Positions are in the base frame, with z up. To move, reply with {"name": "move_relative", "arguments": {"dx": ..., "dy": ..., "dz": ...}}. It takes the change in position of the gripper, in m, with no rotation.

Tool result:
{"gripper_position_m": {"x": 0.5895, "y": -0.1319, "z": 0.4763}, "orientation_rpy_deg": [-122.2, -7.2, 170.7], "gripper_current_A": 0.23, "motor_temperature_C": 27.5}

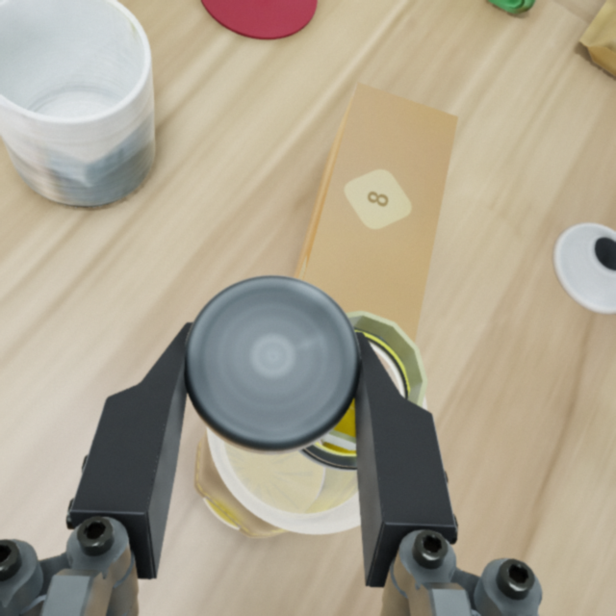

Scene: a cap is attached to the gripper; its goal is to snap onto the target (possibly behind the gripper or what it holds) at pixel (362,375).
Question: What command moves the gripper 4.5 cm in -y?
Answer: {"name": "move_relative", "arguments": {"dx": 0.0000, "dy": -0.0450, "dz": 0.0000}}
